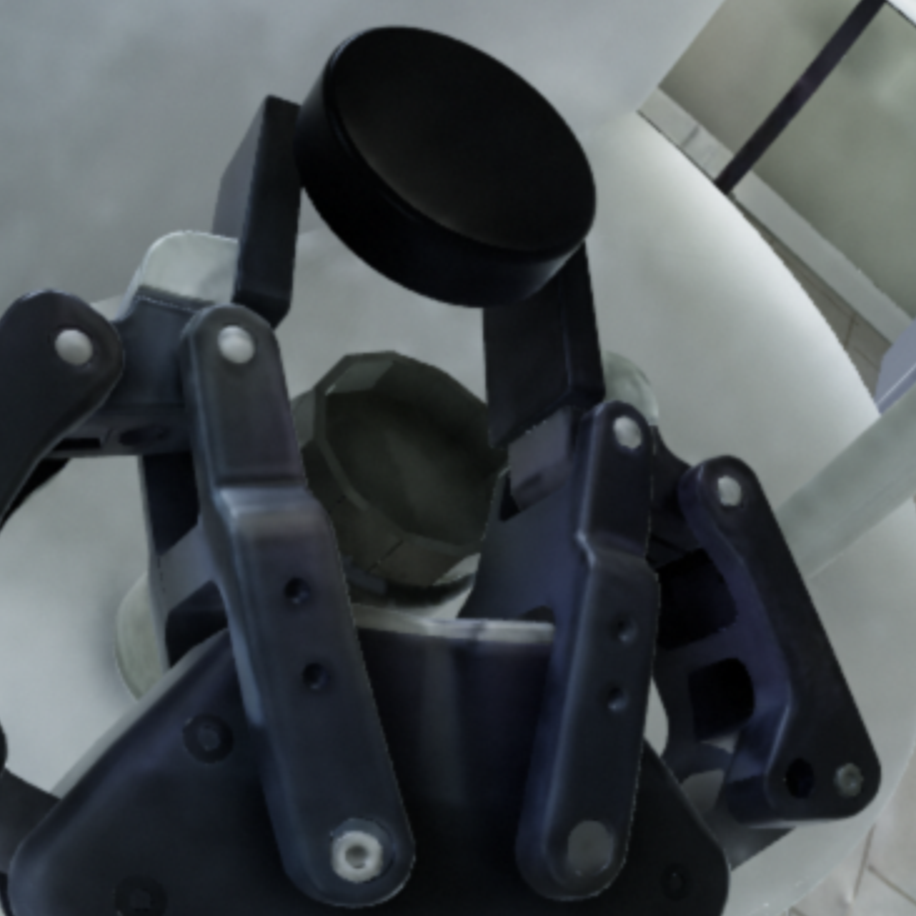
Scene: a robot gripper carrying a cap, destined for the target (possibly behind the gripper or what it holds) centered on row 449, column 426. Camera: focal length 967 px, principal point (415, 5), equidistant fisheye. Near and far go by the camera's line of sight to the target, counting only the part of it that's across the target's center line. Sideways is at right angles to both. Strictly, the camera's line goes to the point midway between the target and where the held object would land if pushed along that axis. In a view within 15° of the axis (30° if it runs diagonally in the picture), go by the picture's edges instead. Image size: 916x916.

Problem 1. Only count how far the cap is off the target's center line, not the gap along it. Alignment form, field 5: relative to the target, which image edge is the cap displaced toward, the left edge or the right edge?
Left edge
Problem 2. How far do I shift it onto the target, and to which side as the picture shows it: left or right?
26 mm to the right
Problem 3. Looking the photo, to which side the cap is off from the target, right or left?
Left
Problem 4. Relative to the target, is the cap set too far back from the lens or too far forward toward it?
Too far back from the lens, 11 mm.
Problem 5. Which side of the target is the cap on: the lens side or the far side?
the far side
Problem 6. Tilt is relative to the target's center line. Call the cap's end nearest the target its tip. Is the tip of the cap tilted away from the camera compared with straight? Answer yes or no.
yes
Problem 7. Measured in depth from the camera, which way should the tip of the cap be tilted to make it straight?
Toward the camera
